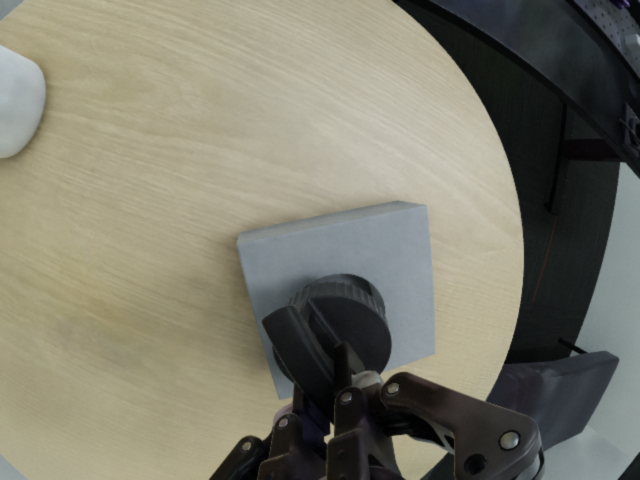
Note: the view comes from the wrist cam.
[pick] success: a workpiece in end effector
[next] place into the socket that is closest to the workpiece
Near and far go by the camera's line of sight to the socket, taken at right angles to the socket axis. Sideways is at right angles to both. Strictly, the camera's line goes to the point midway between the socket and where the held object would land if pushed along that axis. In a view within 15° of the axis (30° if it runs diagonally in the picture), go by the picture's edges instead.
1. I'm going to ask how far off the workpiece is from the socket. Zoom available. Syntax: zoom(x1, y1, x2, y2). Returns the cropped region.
zoom(130, 210, 400, 480)
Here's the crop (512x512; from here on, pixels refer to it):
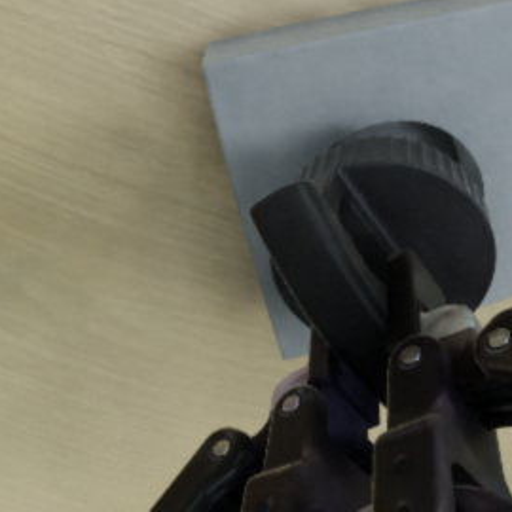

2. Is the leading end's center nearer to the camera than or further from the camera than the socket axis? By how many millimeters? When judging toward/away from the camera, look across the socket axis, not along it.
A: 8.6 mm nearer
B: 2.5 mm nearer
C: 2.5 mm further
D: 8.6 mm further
A

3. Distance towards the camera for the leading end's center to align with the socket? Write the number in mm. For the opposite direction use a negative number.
-8.6

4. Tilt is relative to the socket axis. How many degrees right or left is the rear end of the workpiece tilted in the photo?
13° left.

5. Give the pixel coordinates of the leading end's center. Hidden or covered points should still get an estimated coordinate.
(383, 232)

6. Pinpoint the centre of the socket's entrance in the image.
(394, 212)

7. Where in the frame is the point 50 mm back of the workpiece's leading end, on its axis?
(382, 326)

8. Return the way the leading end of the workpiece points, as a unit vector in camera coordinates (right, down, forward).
[0.04, -0.21, 0.98]

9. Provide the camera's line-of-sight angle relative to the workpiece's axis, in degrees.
29°

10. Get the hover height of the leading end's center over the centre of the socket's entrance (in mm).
23.6 mm

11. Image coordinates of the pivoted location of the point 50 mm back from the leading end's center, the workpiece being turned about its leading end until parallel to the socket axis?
(429, 318)

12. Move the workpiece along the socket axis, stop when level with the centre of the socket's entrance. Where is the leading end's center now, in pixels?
(367, 203)
